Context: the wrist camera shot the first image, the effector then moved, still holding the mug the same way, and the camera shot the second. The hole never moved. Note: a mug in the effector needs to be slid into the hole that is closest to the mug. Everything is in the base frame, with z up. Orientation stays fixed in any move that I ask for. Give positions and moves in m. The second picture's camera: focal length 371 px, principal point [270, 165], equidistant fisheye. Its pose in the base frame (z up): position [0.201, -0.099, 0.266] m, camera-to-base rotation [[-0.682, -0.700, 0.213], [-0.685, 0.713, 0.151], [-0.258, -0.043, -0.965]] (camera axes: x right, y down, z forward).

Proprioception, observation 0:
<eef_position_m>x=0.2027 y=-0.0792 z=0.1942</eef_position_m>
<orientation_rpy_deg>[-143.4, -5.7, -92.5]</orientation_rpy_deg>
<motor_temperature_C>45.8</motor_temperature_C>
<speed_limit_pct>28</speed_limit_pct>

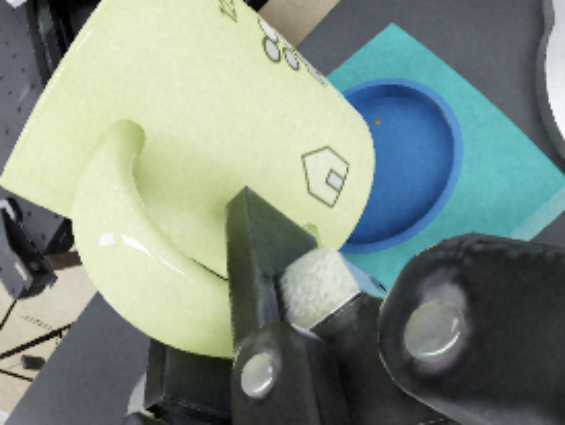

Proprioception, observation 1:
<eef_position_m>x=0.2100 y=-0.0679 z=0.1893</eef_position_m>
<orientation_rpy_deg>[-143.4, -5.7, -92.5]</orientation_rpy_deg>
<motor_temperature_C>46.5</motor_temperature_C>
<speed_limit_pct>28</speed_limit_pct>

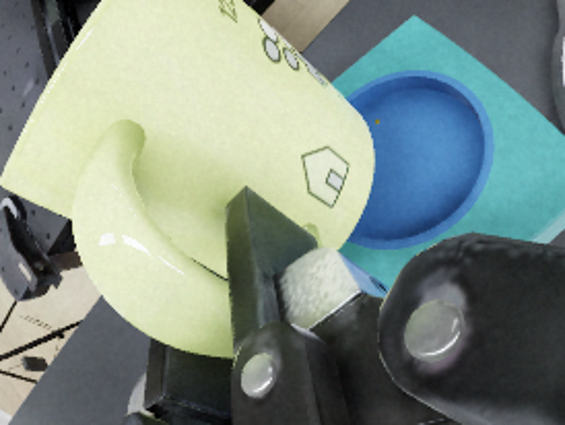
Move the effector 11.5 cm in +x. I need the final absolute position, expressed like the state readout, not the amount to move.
x=0.3250 y=-0.0679 z=0.1893
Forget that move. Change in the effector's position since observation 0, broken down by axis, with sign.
x=0.0073 y=0.0113 z=-0.0049
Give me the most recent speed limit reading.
28%
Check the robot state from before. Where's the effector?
x=0.2100 y=-0.0679 z=0.1893
